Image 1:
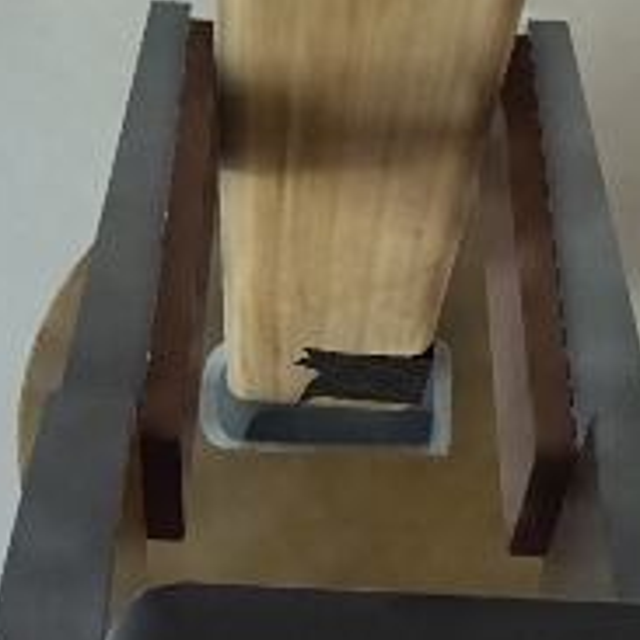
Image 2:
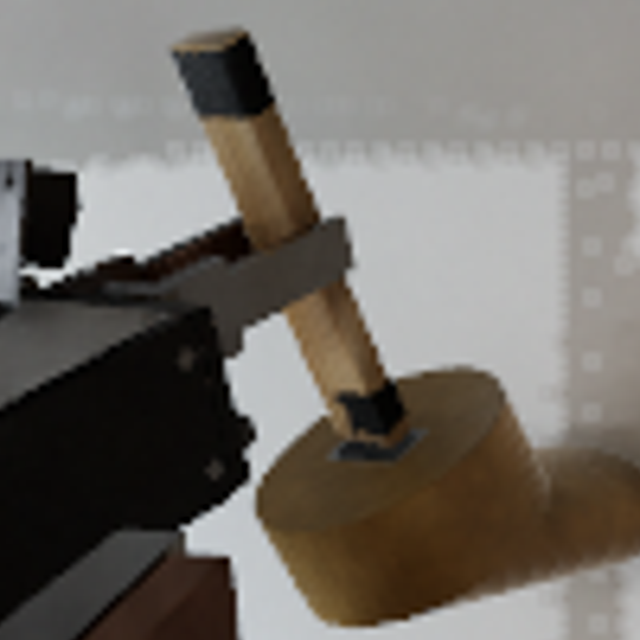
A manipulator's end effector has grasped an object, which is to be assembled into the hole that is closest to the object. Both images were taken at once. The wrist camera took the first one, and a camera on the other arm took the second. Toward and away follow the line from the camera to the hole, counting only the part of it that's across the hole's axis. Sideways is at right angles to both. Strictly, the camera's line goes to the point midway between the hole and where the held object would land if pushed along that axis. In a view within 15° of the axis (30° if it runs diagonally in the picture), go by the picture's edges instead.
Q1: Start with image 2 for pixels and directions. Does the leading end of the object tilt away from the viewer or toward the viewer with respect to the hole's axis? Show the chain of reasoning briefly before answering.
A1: If it were straight, the object would be seen about 66° from end-on
It's seen about 59° from end-on
Its rear end leans 66 - 59 = 7° toward the viewer, so its leading end points away from the viewer
Final answer: away
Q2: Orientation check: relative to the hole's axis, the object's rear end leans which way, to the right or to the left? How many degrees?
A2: 3° right
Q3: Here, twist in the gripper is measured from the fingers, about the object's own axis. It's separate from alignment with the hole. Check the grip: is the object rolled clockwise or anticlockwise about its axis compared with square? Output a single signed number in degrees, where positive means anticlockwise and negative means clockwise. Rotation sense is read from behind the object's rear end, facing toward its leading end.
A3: -1
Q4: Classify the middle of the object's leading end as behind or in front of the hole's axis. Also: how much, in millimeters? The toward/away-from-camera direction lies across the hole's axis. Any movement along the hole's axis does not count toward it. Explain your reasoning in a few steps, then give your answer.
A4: Image 2: leading end at [374, 433], hole at [375, 445]
Image 1: leading end at [322, 373], hole at [324, 393]
Let g be the gap along the axis, d the offset away from image 2's camera, and s the offset to the right in image 2
s ≈ 1.3 mm
In image 2 it looks 3.3 mm out along the axis: 0.91 g + 0.41 d = 3.3
In image 1 it looks 0.4 mm across the axis (right is positive): -0.63 d + 0.77 s = 0.4
Solving: g = 3.2 mm, d = 1.0 mm
Final answer: 1.0 mm behind
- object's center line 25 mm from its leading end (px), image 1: [331, 297]
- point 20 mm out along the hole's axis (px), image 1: [309, 331]
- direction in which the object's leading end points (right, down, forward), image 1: [-0.04, 0.50, 0.87]
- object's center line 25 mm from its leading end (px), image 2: [345, 368]
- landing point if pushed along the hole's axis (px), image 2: [378, 442]
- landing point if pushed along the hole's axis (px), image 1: [325, 382]
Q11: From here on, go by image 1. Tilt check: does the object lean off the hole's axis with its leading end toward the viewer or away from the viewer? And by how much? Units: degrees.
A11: 4° away
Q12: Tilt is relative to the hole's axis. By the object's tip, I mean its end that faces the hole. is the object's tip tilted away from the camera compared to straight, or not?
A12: yes
